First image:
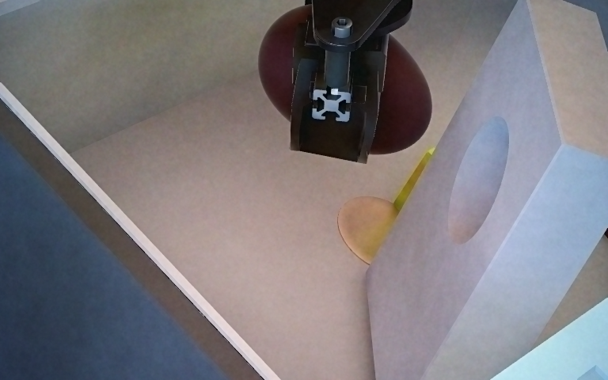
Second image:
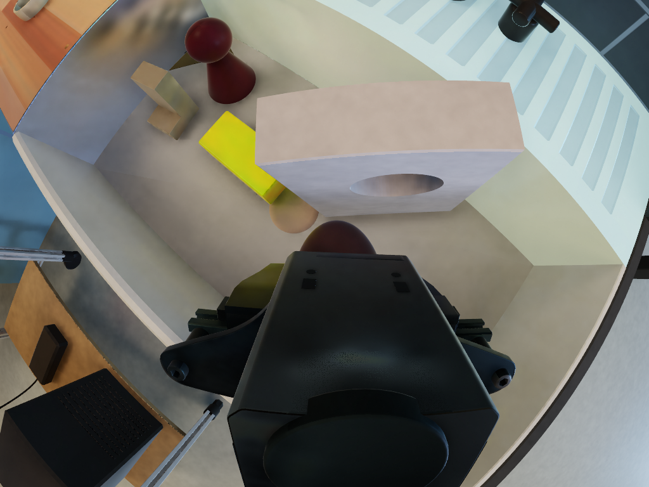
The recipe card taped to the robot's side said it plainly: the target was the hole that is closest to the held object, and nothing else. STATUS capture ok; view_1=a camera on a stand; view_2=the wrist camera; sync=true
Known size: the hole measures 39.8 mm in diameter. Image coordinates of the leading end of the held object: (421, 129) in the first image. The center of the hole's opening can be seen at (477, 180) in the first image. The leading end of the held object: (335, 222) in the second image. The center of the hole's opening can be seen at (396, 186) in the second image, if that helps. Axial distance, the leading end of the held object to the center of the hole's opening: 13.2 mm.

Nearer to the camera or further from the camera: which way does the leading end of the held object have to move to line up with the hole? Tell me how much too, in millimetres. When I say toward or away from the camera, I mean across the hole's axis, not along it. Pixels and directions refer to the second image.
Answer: Nearer, 7.0 mm

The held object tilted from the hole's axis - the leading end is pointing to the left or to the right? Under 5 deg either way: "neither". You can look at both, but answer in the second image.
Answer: neither

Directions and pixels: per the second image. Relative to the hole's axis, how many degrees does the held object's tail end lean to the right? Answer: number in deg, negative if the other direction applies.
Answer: 1.6

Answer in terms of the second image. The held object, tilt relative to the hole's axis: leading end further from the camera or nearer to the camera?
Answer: Further

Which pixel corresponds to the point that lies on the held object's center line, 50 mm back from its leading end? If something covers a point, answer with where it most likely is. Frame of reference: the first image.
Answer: (293, 49)

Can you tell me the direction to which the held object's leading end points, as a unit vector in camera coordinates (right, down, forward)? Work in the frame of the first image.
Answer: [0.78, 0.46, 0.41]

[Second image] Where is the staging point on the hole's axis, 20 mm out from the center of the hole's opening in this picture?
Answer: (399, 233)

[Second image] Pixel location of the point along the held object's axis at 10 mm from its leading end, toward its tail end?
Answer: (336, 243)

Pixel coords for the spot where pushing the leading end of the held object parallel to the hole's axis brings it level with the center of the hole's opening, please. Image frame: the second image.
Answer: (334, 193)

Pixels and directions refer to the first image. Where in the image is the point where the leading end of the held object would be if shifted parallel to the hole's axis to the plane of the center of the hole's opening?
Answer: (460, 142)

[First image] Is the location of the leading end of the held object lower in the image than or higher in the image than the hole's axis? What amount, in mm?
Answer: Higher, 9.0 mm

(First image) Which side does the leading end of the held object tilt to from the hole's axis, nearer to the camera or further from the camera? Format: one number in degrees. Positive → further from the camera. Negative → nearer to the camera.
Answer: 9.6

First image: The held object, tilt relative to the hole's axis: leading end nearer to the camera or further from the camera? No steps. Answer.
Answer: Further
